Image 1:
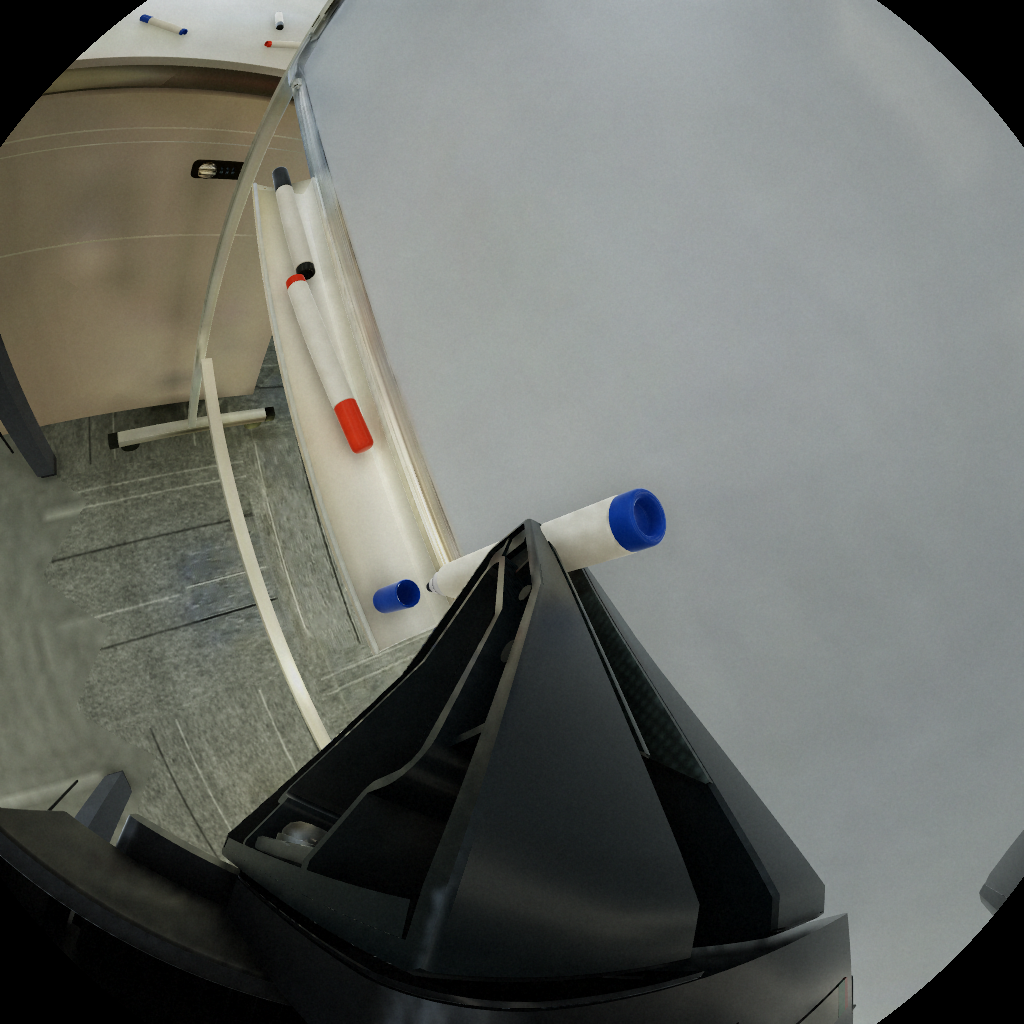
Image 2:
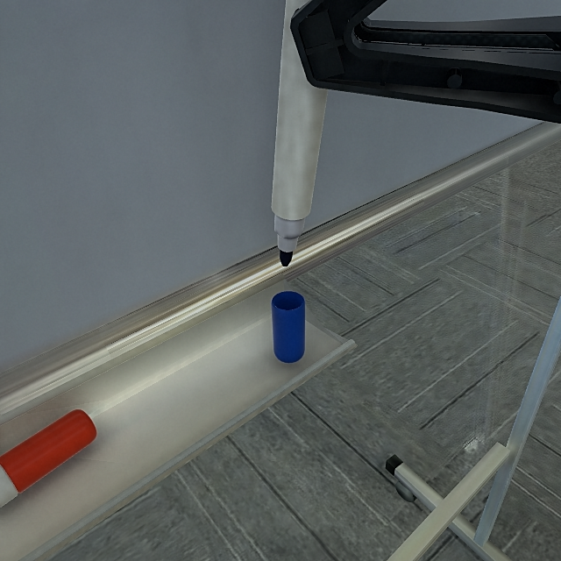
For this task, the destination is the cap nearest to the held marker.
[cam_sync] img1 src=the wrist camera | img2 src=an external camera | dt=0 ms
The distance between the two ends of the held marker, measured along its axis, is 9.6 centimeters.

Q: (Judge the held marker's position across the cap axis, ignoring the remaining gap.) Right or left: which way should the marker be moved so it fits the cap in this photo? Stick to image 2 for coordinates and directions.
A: right
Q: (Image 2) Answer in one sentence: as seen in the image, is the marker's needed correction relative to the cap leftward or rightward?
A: Its needed correction is rightward.
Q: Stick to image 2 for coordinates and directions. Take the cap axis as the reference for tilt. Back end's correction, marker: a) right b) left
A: b
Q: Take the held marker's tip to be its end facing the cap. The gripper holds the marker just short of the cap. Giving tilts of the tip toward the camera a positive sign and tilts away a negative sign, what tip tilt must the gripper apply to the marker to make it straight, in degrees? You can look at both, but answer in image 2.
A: +6.1°
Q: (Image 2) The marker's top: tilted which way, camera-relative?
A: Toward the camera.
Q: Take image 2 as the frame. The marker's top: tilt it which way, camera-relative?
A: Away from the camera.
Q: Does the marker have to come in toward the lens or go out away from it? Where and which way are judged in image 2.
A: in
